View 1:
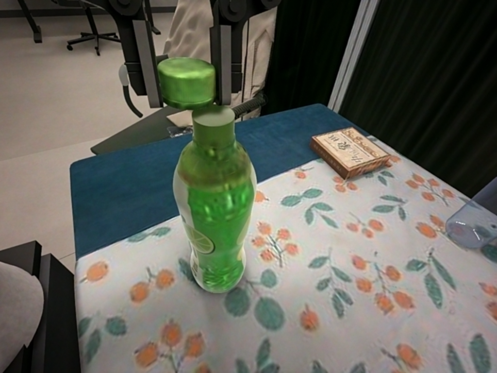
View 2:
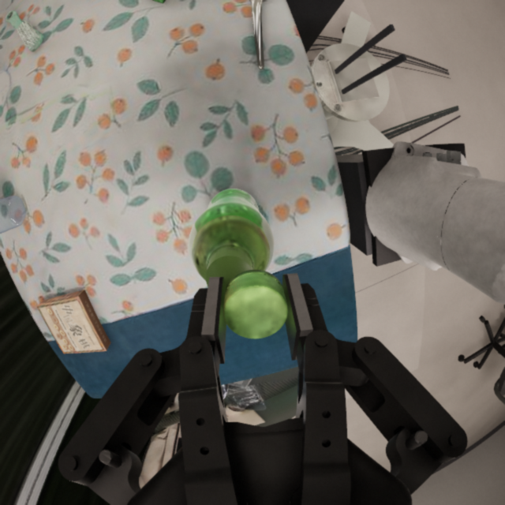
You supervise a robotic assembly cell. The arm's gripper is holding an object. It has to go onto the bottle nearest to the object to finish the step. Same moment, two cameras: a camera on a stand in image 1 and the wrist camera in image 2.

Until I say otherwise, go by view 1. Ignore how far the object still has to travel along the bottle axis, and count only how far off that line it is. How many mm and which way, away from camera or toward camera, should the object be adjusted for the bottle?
6 mm toward the camera.

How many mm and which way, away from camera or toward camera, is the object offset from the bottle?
6 mm away from the camera.

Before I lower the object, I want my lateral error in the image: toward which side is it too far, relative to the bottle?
The left.

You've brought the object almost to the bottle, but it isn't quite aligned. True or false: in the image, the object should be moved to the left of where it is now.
False

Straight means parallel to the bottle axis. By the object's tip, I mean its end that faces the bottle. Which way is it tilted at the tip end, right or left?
left
